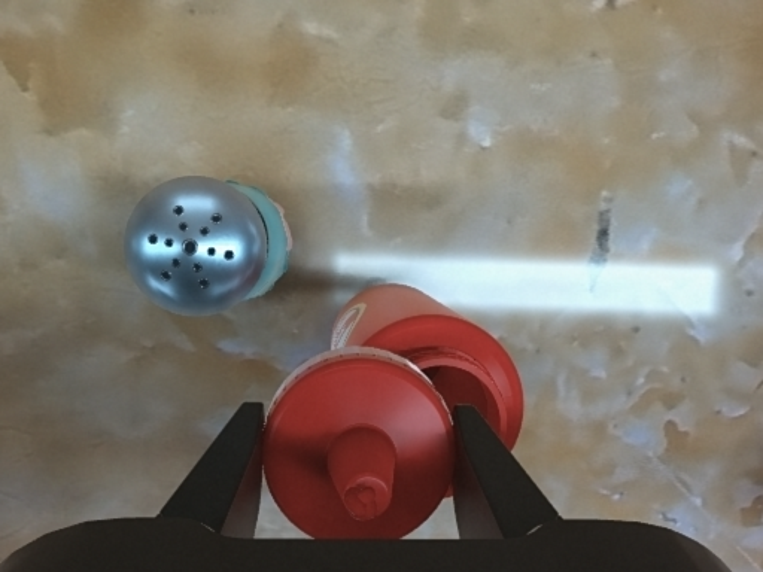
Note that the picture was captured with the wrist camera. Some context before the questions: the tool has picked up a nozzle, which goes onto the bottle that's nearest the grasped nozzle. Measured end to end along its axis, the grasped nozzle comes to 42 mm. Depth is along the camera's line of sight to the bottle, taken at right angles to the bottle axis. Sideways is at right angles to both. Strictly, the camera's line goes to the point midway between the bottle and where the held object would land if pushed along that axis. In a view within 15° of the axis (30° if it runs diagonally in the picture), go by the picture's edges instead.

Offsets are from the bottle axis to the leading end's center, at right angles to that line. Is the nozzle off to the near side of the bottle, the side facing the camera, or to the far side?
near
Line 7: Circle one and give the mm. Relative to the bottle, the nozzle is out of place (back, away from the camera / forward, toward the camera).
Forward, toward the camera, 6.8 mm
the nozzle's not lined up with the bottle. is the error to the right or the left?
to the left
